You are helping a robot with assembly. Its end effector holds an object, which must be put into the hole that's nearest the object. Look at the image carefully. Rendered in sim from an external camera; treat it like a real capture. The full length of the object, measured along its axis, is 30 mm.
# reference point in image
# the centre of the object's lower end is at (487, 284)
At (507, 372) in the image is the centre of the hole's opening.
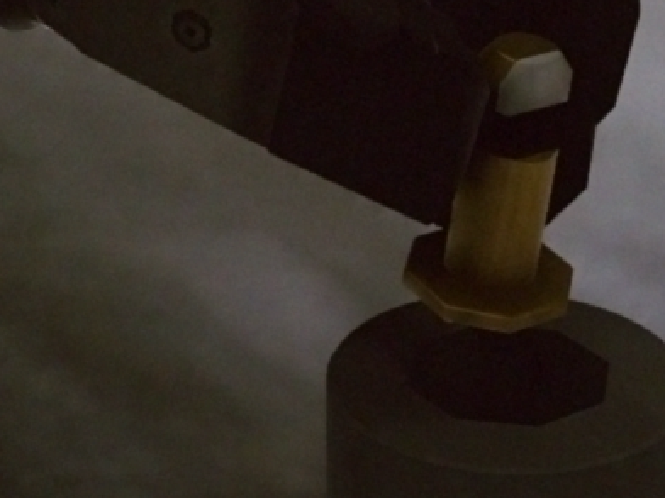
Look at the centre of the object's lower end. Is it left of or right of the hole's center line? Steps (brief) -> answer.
Leading end at (487, 284), hole at (507, 372)
Gap along the axis ≈ 13.3 mm
Pushed straight in, it lands at (483, 390)
Its miss has a component of 24.0 px left
Scale that way ≈ 8.87 px/mm
Offset = 24.0 / 8.87 = 2.7 mm
So: left
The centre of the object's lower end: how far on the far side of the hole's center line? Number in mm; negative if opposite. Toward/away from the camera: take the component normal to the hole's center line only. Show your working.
Leading end at (487, 284), hole at (507, 372)
Gap along the axis ≈ 13.3 mm
Pushed straight in, it lands at (483, 390)
Its miss has a component of 18.2 px toward the camera
Scale that way ≈ 4.37 px/mm
Offset = 18.2 / 4.37 = 4.2 mm
So: -4.2
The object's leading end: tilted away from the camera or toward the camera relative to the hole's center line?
away
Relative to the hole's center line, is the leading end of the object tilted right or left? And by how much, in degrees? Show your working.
Leading end at (487, 284)
20 mm back along its center line: (513, 127)
If it were straight, that would be at (493, 116)
The difference has a component of 21.0 px right
At about 9.53 px/mm, that's 21.0 / 9.53 = 2.2 mm
Its top leans asin(2.2 / 20) = 6° that way, so its leading end points left
So: left, 6°
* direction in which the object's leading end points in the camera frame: [-0.11, 0.85, 0.52]
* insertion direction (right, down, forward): [0.00, 0.91, 0.42]
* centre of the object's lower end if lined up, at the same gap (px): (512, 268)
